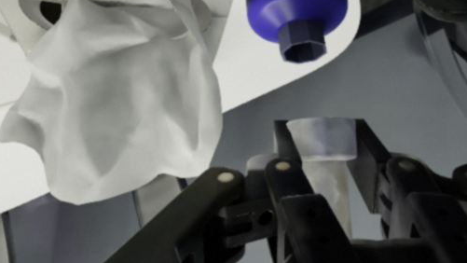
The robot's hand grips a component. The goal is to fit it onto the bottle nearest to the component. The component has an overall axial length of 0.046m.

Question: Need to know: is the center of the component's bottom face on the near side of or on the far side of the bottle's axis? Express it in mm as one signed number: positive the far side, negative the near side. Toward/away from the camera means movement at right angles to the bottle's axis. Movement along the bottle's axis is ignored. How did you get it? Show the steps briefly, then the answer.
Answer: Leading end at (320, 122), bottle at (303, 52)
Gap along the axis ≈ 36.9 mm
Pushed straight on, it lands at (307, 46)
Its miss has a component of 5.8 px to the near side
Scale that way ≈ 1.01 px/mm
Offset = 5.8 / 1.01 = 5.7 mm
So: -5.7
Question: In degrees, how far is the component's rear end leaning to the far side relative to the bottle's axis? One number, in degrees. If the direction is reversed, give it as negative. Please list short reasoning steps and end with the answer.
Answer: If it were straight, the component would be seen about 72° from end-on
It's seen about 82° from end-on
Its rear end leans 82 - 72 = 10° to the far side, so its leading end points to the near side
So: 10
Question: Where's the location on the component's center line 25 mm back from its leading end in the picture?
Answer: (324, 184)
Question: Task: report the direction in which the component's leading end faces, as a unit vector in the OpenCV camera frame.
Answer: [-0.02, -0.96, 0.28]
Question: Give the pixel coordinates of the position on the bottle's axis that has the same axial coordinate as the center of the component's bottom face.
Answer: (315, 126)
